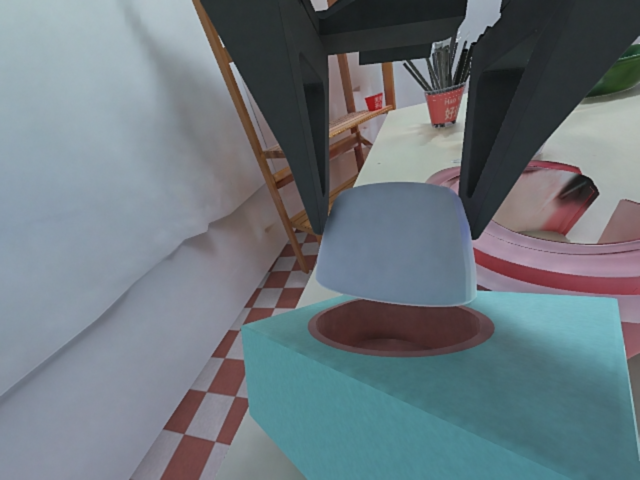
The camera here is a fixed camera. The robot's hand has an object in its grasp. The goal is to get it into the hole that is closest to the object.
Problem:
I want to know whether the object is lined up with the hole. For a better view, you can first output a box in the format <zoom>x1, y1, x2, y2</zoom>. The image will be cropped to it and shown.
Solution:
<zoom>210, 120, 540, 450</zoom>
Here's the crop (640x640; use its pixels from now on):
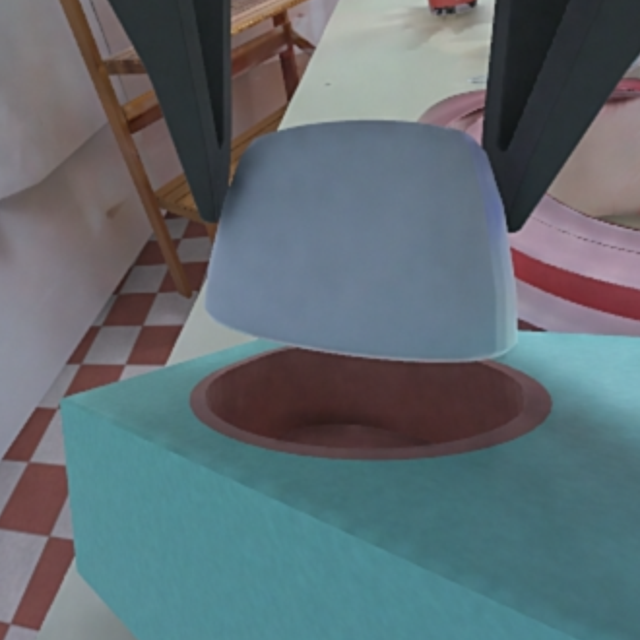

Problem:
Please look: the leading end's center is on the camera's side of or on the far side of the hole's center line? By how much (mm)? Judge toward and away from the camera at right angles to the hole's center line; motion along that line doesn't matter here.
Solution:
0 mm

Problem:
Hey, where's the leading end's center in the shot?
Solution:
(343, 321)

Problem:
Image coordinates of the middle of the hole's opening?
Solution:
(347, 378)

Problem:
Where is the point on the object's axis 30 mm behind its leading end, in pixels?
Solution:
(350, 187)

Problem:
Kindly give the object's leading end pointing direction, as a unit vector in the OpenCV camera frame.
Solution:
[-0.06, 1.00, -0.01]

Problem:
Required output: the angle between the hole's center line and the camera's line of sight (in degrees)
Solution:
73 degrees

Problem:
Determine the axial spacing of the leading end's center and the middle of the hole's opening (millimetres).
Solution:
13 mm

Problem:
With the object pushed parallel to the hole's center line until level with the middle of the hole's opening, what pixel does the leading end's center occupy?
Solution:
(350, 378)

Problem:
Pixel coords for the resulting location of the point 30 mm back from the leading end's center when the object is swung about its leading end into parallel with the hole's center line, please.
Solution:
(327, 188)
